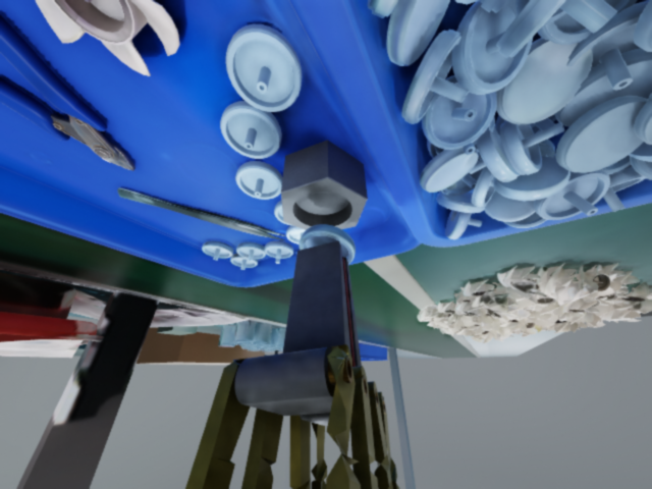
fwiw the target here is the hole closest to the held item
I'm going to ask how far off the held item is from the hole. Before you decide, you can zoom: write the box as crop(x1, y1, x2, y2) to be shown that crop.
crop(250, 160, 390, 300)
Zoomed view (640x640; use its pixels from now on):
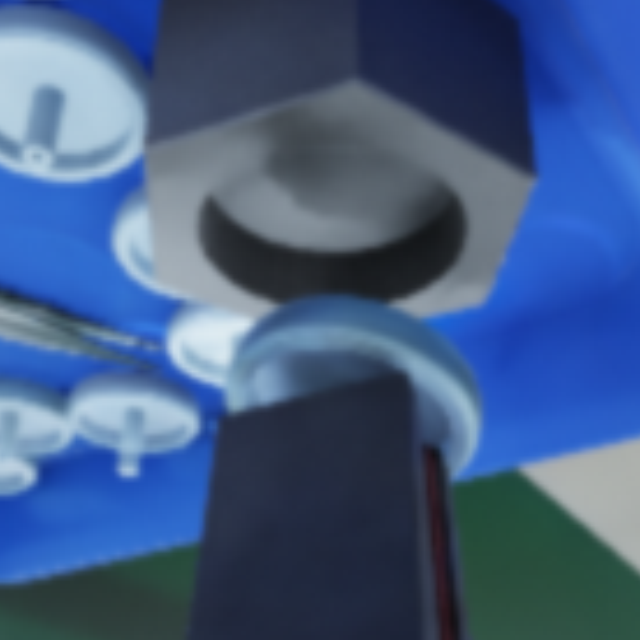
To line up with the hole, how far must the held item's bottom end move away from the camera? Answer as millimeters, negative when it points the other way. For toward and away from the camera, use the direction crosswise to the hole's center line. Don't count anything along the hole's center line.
1.5
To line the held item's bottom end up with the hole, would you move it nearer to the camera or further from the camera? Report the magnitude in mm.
1.5 mm further
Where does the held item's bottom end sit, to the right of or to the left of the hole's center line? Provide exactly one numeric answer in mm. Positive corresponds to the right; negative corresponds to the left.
3.4
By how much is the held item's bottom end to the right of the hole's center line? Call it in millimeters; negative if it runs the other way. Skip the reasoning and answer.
3.4
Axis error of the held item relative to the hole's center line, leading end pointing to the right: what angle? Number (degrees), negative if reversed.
13
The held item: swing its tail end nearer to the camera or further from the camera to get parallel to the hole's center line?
further
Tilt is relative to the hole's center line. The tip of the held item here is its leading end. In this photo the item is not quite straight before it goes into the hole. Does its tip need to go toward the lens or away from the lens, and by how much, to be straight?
Toward the lens, 12°
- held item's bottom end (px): (358, 383)
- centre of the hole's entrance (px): (332, 236)
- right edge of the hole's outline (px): (467, 236)
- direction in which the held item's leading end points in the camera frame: [0.22, -0.74, 0.64]
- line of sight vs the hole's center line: 53°
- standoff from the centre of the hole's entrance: 24.1 mm
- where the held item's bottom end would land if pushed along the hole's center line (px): (357, 229)
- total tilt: 18°
